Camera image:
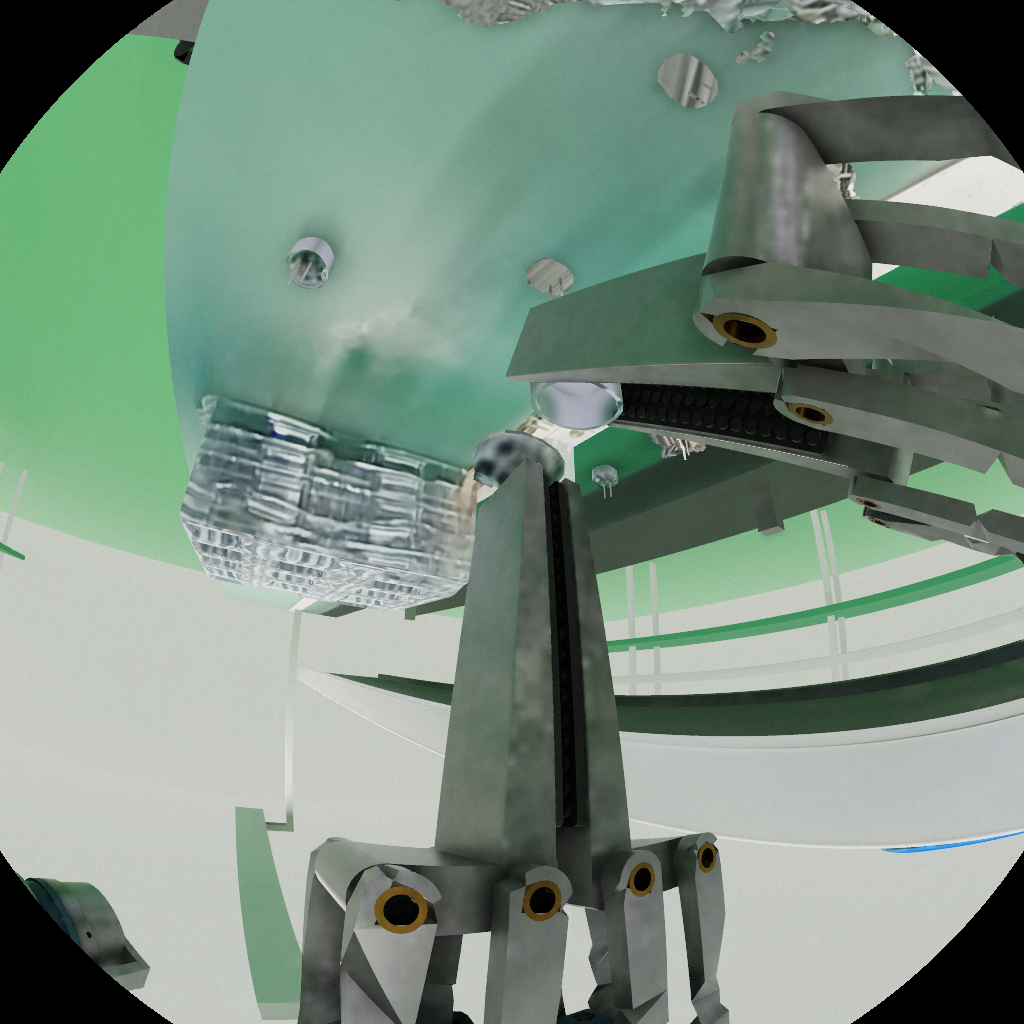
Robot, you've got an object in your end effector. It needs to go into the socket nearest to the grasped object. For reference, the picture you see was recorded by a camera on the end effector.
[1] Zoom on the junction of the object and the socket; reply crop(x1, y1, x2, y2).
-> crop(350, 300, 690, 640)
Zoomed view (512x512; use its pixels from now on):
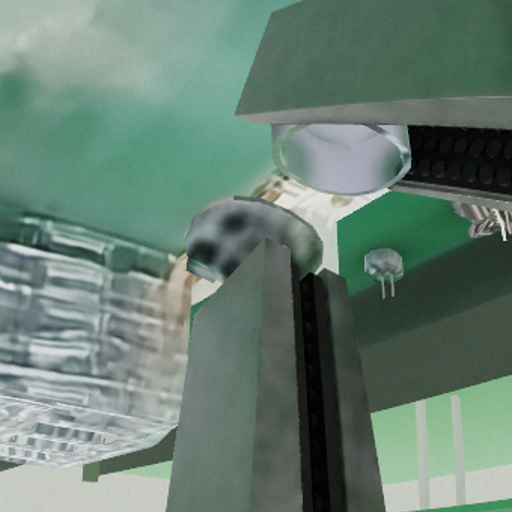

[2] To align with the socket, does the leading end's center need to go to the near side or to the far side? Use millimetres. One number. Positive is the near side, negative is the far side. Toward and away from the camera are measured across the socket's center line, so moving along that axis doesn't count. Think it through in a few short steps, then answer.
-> Leading end at (254, 246), socket at (343, 159)
Gap along the axis ≈ 19.1 mm
Pushed straight in, it lands at (256, 155)
Its miss has a component of 5.4 px to the near side
Scale that way ≈ 3.16 px/mm
Offset = 5.4 / 3.16 = 1.7 mm
Answer: -1.7

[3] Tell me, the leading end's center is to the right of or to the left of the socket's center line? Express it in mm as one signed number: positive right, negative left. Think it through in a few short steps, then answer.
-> Leading end at (254, 246), socket at (343, 159)
Gap along the axis ≈ 19.1 mm
Pushed straight in, it lands at (256, 155)
Its miss has a component of 87.6 px left
Scale that way ≈ 5.4 px/mm
Offset = 87.6 / 5.4 = 16.2 mm
Answer: -16.2

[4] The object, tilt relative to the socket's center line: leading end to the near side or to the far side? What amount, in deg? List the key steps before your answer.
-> If it were straight, the object would be seen about 62° from end-on
It's seen about 44° from end-on
Its back end leans 62 - 44 = 18° to the near side, so its leading end points to the far side
Answer: 18° to the far side
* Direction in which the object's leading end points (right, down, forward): [0.02, -0.78, 0.63]
